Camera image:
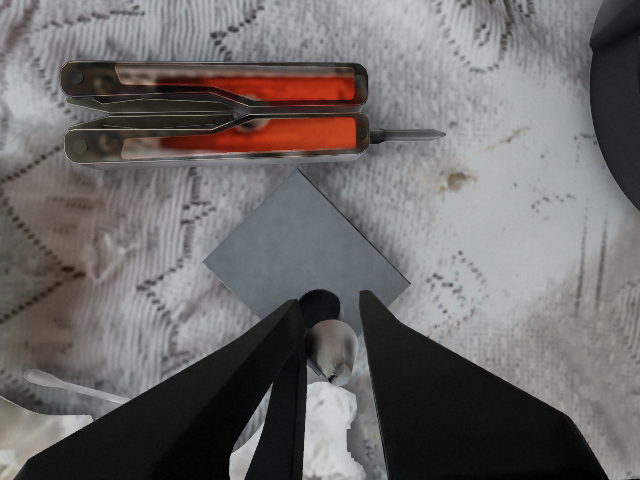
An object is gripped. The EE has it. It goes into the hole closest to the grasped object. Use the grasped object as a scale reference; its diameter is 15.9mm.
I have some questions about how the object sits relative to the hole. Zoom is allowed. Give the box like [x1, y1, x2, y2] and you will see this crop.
[290, 250, 450, 410]
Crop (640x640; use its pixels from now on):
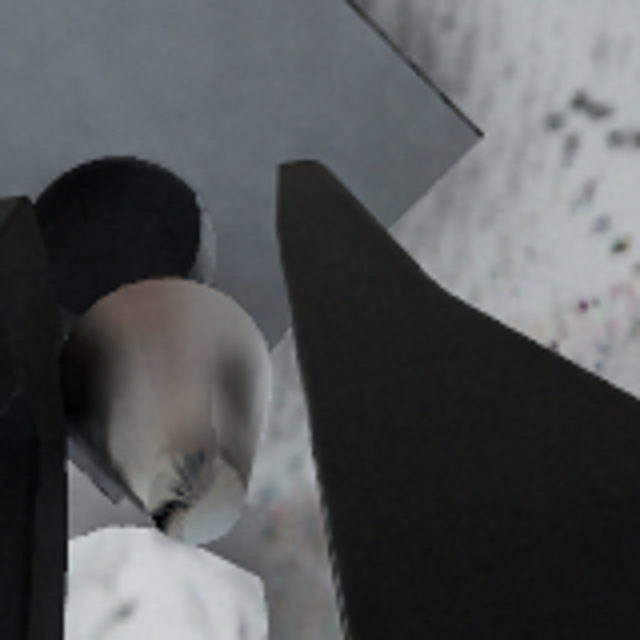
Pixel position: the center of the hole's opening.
[117, 254]
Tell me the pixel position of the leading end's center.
[163, 382]
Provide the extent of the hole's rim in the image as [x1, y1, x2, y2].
[19, 157, 215, 352]
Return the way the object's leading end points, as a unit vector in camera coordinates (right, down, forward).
[-0.10, -0.15, 0.98]
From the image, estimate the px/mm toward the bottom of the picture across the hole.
11.0
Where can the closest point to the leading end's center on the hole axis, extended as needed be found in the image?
[141, 339]
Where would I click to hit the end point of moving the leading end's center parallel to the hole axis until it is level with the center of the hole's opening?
[135, 289]
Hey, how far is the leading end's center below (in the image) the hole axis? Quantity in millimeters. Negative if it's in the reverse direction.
3.1
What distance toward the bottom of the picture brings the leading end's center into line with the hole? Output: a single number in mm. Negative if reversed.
-3.1
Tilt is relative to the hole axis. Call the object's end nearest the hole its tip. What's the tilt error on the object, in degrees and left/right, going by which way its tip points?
2° left
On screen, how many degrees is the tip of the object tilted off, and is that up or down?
6°, up
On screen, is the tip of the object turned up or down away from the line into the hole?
up
